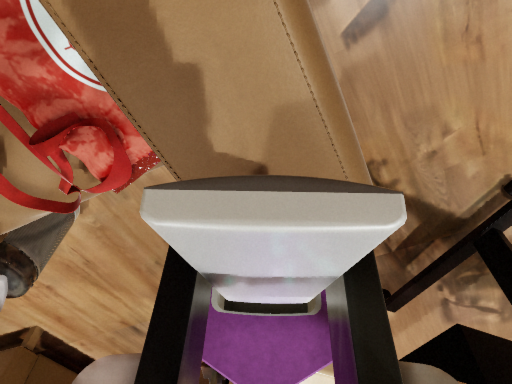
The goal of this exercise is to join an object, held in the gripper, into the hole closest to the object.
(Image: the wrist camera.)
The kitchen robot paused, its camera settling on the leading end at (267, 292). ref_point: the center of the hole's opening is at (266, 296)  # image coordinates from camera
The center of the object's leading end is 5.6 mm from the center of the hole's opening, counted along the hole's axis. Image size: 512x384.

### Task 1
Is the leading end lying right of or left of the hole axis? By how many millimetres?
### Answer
Right, 0.5 mm
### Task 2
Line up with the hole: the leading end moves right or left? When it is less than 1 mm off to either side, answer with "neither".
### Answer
neither
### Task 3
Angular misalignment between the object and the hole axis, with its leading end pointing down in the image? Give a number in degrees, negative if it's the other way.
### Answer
-3
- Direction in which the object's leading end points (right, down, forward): [0.03, 0.39, 0.92]
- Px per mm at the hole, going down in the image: 2.7
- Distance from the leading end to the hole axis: 0.6 mm
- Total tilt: 3°
